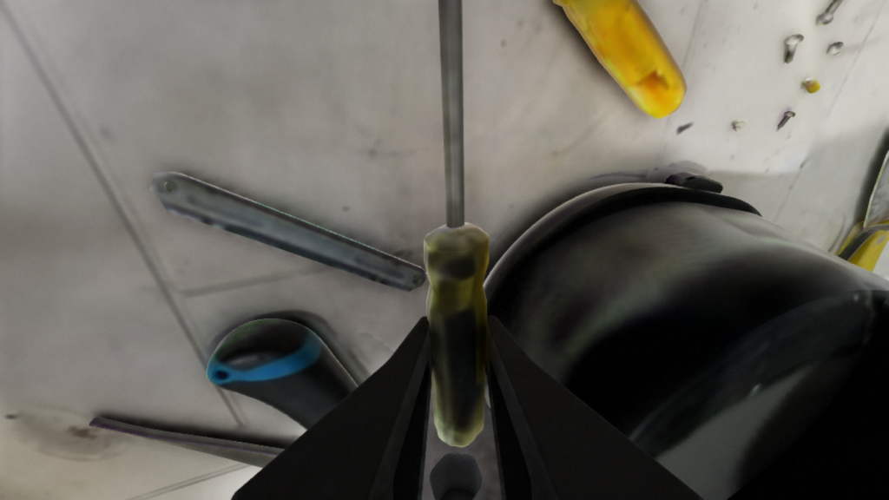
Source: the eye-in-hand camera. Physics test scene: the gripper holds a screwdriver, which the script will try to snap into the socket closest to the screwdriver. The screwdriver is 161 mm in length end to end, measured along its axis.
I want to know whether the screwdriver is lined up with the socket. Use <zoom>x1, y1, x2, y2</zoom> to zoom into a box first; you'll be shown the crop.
<zoom>370, 250, 620, 500</zoom>
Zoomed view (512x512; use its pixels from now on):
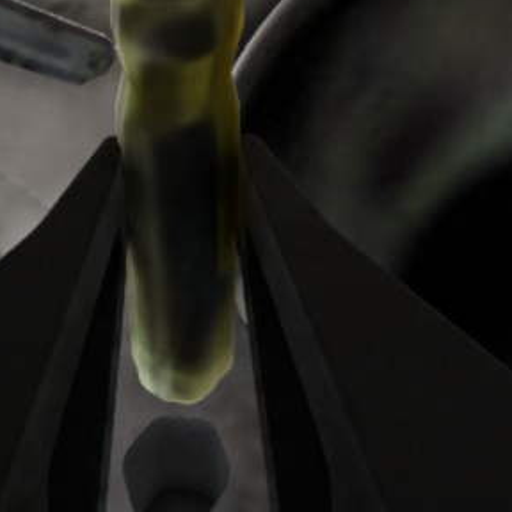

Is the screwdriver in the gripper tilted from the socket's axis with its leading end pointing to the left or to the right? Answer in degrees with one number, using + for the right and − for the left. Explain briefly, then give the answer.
Leading end at (182, 374)
50 mm back along its center line: (177, 174)
If it were straight, that would be at (175, 191)
The difference has a component of 3.0 px to the right
At about 6.06 px/mm, that's 3.0 / 6.06 = 0.5 mm
Its back end leans asin(0.5 / 50) = 1° that way, so its leading end points to the left
Answer: -1

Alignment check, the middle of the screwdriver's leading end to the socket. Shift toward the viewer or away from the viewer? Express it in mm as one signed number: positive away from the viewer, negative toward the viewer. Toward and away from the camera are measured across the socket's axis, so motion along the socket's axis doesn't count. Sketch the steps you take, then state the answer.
Leading end at (182, 374), socket at (176, 467)
Gap along the axis ≈ 31.6 mm
Pushed straight in, it lands at (186, 459)
Its miss has a component of 7.3 px away from the viewer
Scale that way ≈ 4.93 px/mm
Offset = 7.3 / 4.93 = 1.5 mm
Answer: -1.5

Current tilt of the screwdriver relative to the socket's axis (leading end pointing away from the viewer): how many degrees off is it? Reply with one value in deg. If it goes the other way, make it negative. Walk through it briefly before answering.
If it were straight, the screwdriver would be seen about 32° from end-on
It's seen about 36° from end-on
Its back end leans 36 - 32 = 4° away from the viewer, so its leading end points toward the viewer
Answer: -4

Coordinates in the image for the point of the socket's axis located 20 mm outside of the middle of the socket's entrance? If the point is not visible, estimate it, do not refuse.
(173, 415)
